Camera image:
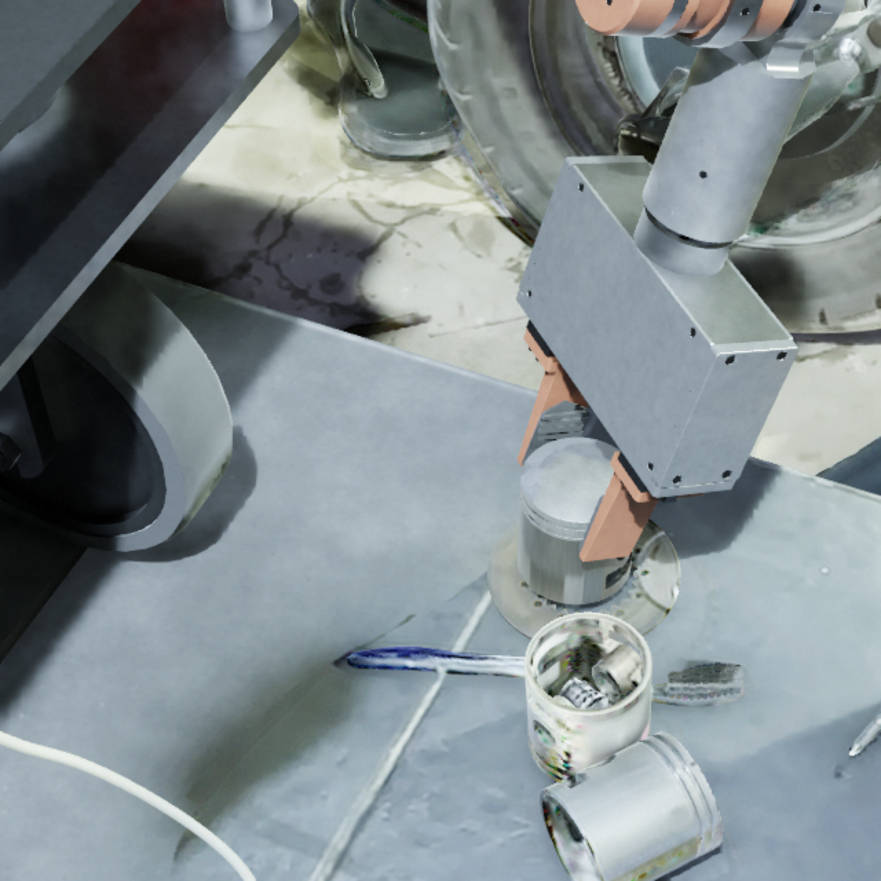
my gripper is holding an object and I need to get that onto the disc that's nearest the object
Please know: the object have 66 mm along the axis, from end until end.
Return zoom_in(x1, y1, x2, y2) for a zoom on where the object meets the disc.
zoom_in(440, 340, 800, 700)
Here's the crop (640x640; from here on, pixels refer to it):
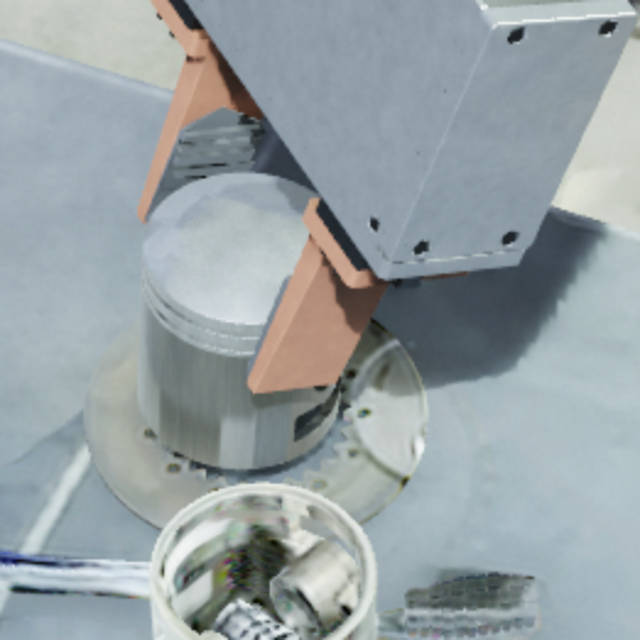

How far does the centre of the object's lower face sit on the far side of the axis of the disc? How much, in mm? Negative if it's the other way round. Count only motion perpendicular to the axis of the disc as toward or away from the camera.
2.3

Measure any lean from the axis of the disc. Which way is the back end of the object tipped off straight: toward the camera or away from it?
The back end is tipped away from the camera.

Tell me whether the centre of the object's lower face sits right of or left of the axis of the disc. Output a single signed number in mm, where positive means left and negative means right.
4.8

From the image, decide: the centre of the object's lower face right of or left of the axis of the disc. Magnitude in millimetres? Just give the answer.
4.8 mm left

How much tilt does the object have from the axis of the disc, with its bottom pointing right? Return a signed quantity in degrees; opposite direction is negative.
-3

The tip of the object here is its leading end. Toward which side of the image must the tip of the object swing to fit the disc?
Right

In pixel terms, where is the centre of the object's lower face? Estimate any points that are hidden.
(238, 392)

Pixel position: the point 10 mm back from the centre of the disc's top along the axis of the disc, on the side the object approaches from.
(255, 390)

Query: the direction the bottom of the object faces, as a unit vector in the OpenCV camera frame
[0.00, 0.70, 0.71]

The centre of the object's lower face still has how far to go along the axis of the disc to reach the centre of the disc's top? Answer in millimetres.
6.2 mm

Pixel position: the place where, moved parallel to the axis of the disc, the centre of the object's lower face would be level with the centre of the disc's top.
(238, 406)
